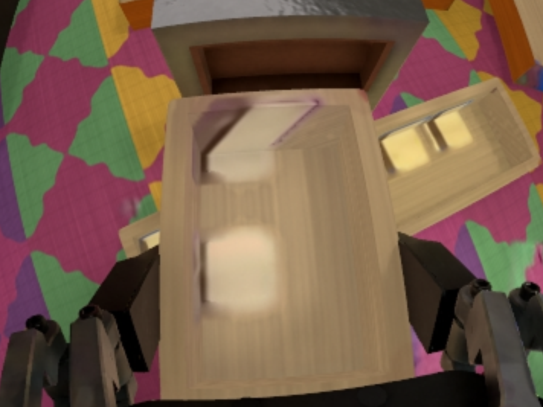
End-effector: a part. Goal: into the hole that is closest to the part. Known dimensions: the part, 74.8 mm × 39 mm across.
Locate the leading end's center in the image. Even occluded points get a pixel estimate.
(268, 120)
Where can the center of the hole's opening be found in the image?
(291, 69)
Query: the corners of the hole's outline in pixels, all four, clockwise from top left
(197, 48), (387, 42), (363, 90), (211, 96)
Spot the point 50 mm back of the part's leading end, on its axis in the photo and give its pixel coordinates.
(277, 235)
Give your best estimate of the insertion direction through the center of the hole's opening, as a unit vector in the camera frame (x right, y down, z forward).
[-0.06, -0.99, 0.13]
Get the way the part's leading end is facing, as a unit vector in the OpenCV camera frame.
[-0.05, -0.95, 0.32]
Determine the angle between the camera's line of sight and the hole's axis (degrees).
58°
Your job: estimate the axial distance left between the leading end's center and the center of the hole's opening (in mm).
27.9 mm
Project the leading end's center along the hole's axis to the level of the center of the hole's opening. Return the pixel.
(263, 64)
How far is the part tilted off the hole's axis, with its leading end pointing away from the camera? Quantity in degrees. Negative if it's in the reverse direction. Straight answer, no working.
11
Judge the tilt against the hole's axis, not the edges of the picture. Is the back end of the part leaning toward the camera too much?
Yes
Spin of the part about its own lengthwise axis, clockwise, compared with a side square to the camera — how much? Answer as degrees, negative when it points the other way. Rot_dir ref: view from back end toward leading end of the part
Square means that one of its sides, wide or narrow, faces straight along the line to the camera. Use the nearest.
2
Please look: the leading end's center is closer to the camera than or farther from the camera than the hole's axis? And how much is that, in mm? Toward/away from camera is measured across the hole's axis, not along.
Closer, 5.7 mm
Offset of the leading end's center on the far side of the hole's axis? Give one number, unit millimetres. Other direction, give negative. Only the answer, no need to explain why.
-5.7
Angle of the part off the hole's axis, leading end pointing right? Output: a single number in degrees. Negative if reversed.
-1
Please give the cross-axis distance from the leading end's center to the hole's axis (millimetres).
13.7 mm
